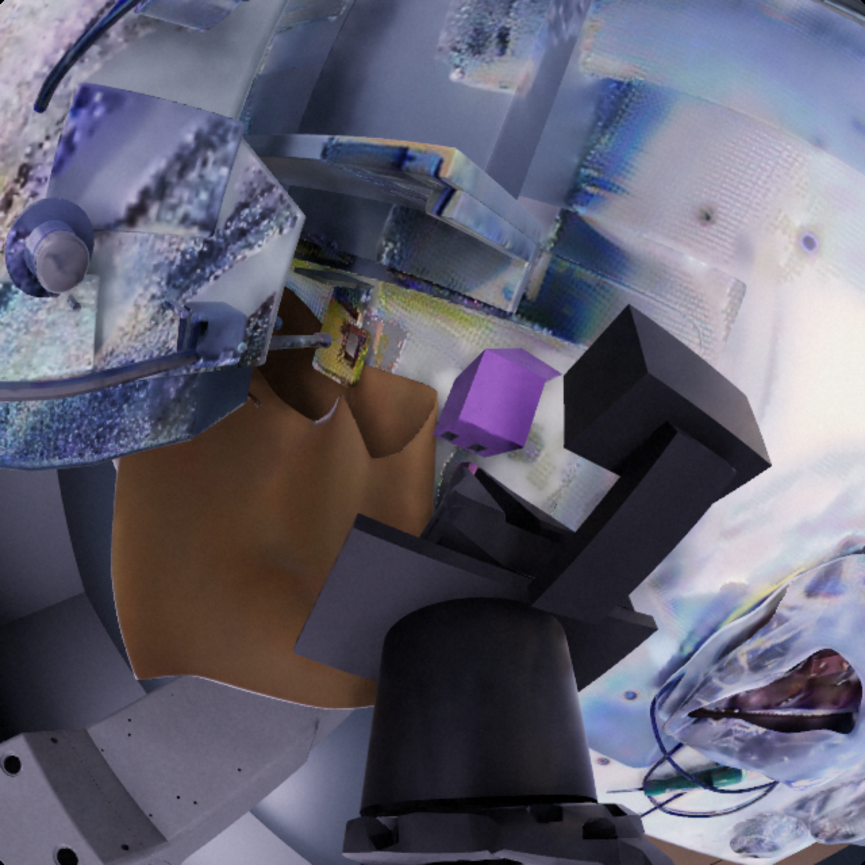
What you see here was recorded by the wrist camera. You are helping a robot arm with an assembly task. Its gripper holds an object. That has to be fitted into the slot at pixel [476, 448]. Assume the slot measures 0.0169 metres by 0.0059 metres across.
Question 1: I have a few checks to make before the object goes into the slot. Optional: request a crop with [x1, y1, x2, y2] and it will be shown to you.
[400, 380, 540, 520]
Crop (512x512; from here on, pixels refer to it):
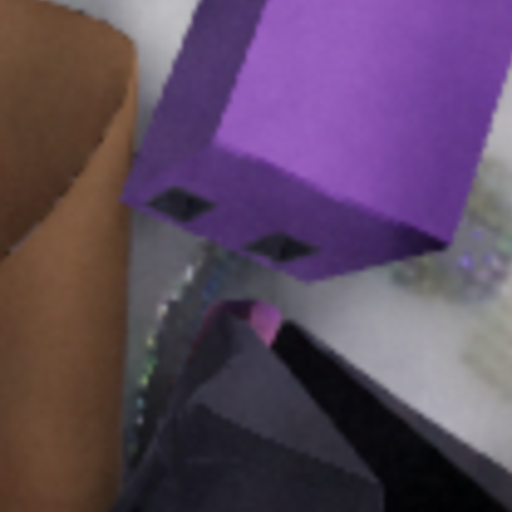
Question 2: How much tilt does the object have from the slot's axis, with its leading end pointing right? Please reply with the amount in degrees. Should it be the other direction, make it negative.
0
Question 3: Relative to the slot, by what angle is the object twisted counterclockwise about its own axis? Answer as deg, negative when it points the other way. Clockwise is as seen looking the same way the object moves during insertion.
-8
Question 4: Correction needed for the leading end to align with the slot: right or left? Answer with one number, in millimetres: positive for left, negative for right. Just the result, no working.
-1.6
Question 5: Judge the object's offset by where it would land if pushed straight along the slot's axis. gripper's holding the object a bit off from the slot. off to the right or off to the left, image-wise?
to the left
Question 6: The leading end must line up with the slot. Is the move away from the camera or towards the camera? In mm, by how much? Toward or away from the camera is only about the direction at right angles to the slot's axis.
Can't tell exactly from this view: somewhere between 2.0 mm away and 17.0 mm away. A closer look or another angle would help.
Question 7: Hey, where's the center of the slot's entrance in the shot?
(279, 248)
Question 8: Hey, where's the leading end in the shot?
(246, 304)
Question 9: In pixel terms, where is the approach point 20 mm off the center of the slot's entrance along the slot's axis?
(231, 376)
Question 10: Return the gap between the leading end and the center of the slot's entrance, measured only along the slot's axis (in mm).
10.9
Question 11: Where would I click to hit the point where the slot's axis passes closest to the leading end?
(253, 317)
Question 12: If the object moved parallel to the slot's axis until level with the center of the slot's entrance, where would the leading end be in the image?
(273, 233)
